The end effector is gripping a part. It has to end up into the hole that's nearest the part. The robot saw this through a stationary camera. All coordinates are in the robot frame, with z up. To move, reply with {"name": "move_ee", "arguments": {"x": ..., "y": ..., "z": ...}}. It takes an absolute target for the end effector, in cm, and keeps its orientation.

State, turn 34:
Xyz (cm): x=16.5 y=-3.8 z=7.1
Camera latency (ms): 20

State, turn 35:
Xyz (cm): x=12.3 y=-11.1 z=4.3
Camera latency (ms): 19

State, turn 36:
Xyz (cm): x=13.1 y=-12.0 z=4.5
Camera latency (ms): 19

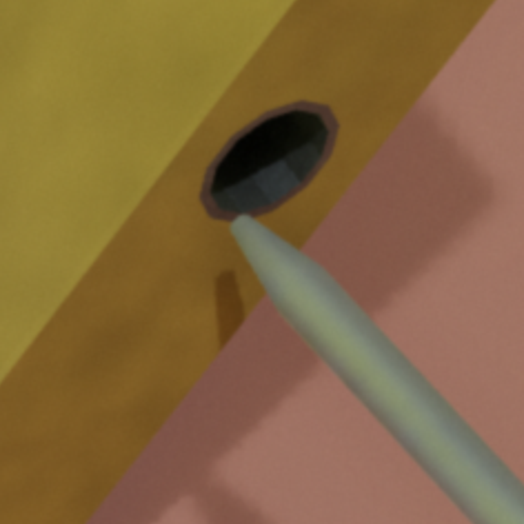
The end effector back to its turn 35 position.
{"name": "move_ee", "arguments": {"x": 12.3, "y": -11.1, "z": 4.3}}
